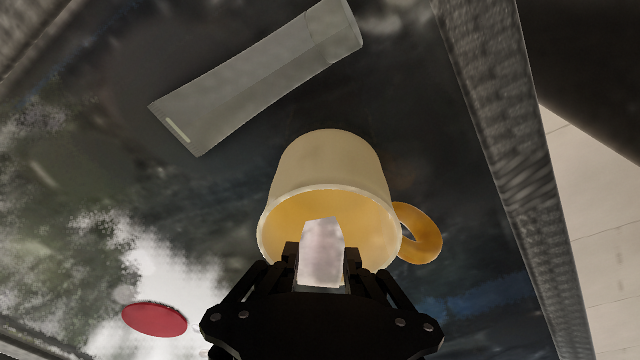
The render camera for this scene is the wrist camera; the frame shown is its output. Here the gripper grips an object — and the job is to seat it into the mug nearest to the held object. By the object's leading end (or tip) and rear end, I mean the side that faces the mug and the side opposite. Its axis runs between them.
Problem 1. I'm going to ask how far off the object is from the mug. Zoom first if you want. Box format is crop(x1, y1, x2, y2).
crop(180, 80, 460, 360)
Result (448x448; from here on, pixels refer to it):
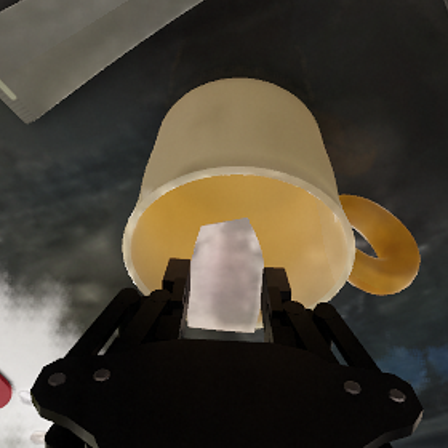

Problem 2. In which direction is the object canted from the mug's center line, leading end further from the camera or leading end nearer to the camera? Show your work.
If it were straight, the object would be seen about 49° from end-on
It's seen about 42° from end-on
Its rear end leans 49 - 42 = 7° nearer to the camera, so its leading end points further from the camera
Answer: further

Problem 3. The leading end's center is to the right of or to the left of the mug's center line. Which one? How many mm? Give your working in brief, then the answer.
Leading end at (228, 266), mug at (237, 261)
Gap along the axis ≈ 4.0 mm
Pushed straight in, it lands at (228, 258)
Its miss has a component of 9.5 px to the left
Scale that way ≈ 2.51 px/mm
Offset = 9.5 / 2.51 = 3.8 mm
Answer: left, 3.8 mm

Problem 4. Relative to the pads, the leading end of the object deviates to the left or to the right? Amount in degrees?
Unclear from this view: probably between 30 deg left and 9 deg right. I'd look again from closer, or from another side.

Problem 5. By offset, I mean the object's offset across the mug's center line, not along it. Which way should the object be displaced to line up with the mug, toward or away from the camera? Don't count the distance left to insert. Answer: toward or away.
away

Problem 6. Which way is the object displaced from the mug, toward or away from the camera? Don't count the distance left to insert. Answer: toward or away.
toward

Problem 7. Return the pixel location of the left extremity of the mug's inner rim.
(129, 258)

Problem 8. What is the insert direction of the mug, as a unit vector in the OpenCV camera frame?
[0.03, -0.58, 0.81]

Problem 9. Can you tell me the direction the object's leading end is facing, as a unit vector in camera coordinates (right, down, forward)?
[0.03, -0.48, 0.87]

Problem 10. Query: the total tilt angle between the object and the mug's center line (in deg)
6 deg
